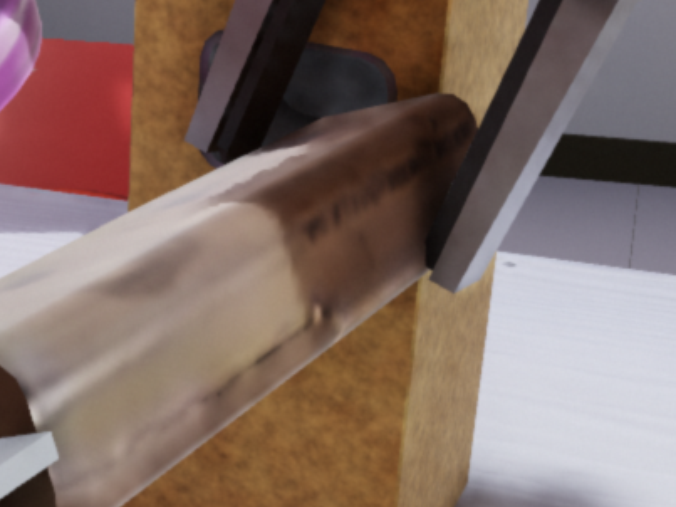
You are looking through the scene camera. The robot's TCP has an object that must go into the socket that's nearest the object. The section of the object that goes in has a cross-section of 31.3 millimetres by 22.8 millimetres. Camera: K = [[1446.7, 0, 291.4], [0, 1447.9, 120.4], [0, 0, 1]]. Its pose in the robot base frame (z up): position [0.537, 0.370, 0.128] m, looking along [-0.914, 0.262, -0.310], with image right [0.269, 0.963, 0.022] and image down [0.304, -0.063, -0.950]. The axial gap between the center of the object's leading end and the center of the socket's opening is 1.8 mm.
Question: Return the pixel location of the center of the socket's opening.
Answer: (293, 114)
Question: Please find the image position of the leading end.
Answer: (401, 171)
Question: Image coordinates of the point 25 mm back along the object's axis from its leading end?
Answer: (331, 214)
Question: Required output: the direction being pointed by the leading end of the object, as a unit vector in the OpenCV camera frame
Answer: [0.47, -0.22, 0.85]
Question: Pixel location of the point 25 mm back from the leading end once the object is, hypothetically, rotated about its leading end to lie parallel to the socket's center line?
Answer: (349, 224)
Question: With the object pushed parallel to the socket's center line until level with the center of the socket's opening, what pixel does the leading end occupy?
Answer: (405, 167)
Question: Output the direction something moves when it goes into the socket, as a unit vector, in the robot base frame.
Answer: [-0.79, 0.61, 0.00]
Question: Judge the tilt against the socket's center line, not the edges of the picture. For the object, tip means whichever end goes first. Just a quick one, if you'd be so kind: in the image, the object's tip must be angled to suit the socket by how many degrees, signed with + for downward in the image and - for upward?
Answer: -3°
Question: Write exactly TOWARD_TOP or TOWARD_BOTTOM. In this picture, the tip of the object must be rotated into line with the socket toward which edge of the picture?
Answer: TOWARD_TOP
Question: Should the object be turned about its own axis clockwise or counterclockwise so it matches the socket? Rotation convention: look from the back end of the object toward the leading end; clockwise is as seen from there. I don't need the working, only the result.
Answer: Clockwise
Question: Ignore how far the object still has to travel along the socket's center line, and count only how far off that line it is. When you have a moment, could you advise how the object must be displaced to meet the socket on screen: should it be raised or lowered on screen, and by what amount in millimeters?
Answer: Raised, 6.7 mm
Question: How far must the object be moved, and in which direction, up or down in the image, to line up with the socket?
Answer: 6.7 mm up
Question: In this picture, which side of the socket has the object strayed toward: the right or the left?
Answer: It has strayed toward the right.
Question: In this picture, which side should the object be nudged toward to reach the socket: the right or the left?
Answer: It should be nudged toward the left.
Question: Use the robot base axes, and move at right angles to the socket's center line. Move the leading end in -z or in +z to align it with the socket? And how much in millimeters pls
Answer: +z, 6.2 mm
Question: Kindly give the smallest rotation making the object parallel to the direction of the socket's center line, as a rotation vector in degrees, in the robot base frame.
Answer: [1, 2, 6]
